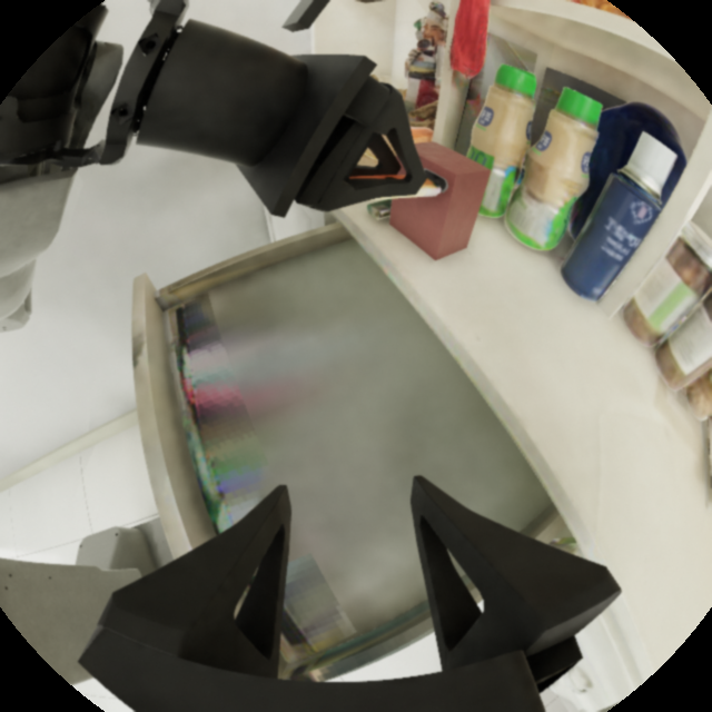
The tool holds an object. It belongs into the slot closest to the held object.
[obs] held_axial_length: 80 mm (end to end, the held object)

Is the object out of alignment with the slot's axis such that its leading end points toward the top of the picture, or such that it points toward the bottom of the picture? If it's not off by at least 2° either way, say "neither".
down
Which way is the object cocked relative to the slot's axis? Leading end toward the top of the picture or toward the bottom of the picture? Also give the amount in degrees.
8° down
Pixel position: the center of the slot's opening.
(434, 180)
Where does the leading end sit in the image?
(430, 185)
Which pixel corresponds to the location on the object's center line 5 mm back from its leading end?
(425, 185)
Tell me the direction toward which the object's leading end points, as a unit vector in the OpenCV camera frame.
[0.83, -0.36, 0.43]
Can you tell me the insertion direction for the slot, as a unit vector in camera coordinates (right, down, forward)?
[0.83, -0.46, 0.30]
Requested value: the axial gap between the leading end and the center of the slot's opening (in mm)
5.4
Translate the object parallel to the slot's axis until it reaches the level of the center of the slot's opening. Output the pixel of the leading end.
(435, 184)
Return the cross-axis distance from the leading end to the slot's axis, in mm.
3.3
